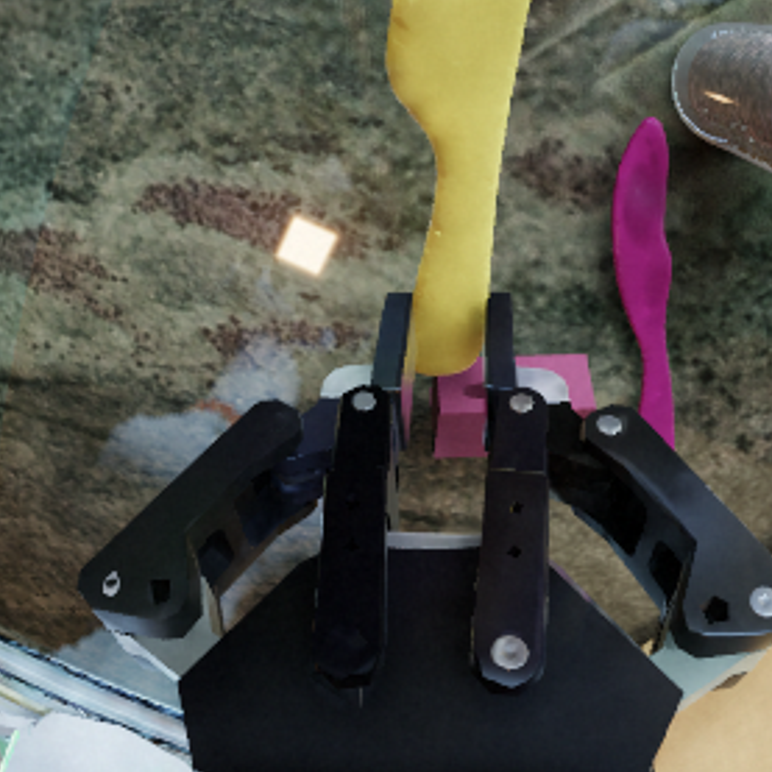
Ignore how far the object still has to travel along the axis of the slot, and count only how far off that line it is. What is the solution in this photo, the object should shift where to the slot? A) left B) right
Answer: B

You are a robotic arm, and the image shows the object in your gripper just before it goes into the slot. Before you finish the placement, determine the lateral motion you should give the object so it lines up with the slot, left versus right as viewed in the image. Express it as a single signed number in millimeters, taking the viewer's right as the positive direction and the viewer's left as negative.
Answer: +19.2 mm

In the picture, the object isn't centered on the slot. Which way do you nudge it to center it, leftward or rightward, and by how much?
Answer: Rightward, 19.2 mm

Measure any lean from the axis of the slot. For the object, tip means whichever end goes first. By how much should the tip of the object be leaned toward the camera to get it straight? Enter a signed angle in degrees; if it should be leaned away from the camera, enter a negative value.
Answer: 2°

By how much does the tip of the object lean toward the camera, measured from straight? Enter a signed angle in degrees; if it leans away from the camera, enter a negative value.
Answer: -2°
